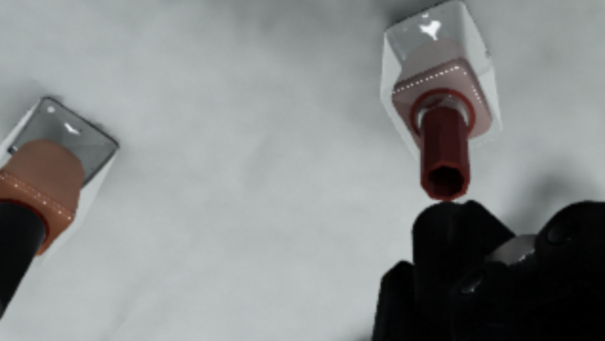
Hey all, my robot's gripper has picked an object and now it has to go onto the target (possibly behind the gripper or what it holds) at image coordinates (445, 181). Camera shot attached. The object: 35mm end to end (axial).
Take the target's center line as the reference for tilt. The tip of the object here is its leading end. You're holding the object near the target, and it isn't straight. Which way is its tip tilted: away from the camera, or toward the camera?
away
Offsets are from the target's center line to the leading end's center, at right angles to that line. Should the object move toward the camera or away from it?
toward
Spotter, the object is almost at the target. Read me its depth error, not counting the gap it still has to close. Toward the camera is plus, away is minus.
-3 mm
